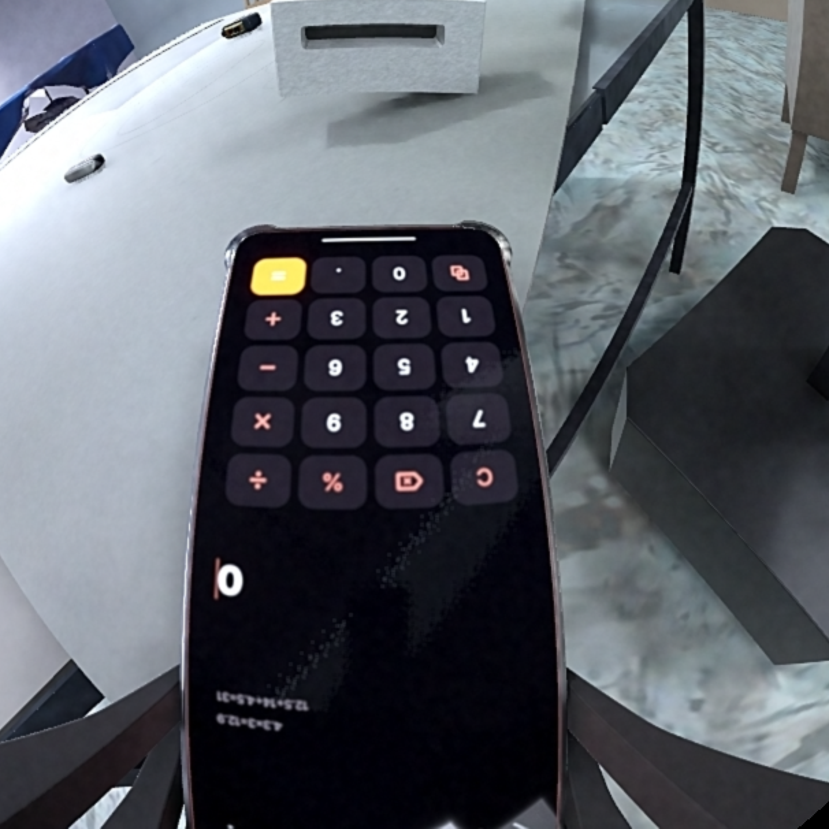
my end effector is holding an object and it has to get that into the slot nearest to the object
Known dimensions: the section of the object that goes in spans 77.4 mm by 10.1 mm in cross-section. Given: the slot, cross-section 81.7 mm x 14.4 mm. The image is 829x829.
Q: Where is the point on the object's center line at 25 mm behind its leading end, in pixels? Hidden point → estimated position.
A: [367, 305]
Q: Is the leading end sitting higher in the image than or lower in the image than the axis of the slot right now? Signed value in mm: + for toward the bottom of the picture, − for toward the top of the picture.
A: +19.0
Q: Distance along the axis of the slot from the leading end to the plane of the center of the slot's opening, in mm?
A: Unclear when looking along the axis: roughly 144 to 173 mm. A side view would settle it.
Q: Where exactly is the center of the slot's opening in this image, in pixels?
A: [373, 35]
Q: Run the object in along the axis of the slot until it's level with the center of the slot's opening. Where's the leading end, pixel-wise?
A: [356, 66]
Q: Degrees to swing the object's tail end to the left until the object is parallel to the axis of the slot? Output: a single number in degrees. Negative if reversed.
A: -2
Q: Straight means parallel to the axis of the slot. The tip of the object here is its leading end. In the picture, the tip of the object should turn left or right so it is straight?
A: left
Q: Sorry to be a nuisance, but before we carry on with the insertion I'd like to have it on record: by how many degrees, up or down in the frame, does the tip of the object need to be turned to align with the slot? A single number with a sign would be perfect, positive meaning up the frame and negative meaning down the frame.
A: -11°
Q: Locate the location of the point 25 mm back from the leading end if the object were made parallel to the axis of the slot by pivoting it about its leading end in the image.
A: [371, 291]
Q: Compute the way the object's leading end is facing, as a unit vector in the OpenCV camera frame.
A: [-0.01, -0.83, 0.55]
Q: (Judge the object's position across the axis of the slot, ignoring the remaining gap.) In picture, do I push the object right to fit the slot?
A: Yes
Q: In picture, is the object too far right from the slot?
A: No
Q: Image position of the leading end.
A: [367, 230]
